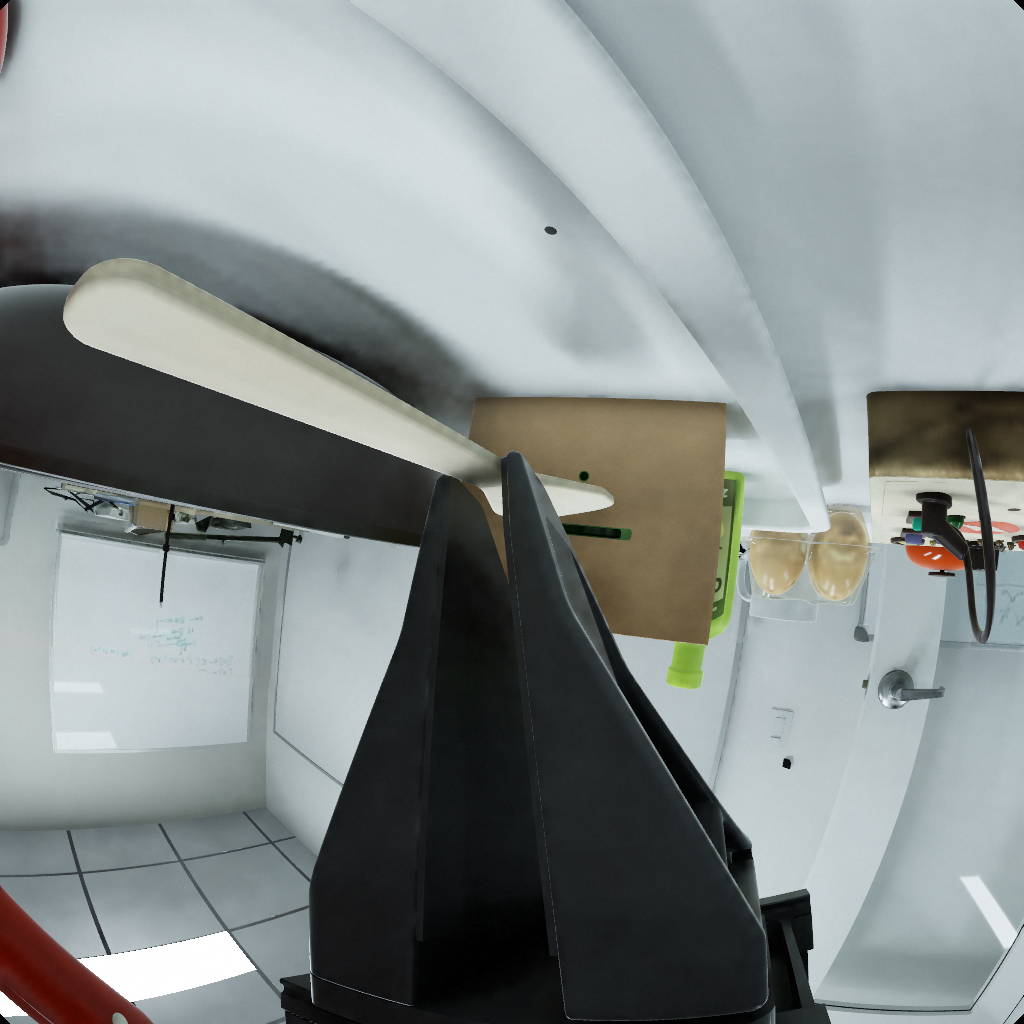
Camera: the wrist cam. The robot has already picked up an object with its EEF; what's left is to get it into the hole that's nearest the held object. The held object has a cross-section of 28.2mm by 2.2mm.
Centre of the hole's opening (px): (578, 530)
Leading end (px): (569, 511)
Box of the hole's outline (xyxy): [536, 521, 621, 538]
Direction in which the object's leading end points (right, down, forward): [0.34, 0.11, 0.93]
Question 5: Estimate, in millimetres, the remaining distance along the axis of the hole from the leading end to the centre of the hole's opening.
Hard to tell from nearly end-on: about 22 to 39 mm. A side view would settle it.
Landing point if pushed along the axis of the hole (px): (588, 521)
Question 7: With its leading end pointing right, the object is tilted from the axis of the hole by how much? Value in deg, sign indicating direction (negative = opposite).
0
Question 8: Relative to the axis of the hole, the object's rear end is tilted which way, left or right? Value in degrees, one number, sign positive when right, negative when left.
0
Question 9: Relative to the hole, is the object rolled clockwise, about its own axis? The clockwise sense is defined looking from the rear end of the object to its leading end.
No
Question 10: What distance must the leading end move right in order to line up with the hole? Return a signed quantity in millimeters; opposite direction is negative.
-3.4
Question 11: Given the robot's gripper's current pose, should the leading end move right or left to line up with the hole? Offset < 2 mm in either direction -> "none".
Left
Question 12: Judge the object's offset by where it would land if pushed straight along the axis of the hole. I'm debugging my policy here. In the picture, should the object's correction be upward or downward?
Downward
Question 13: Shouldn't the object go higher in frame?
No
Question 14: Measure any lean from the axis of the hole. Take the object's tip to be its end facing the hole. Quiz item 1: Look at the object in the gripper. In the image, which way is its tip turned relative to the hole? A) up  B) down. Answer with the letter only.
A
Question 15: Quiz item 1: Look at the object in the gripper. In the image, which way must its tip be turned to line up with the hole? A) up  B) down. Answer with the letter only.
B
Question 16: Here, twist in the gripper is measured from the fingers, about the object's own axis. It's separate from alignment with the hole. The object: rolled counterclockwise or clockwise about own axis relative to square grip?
Clockwise
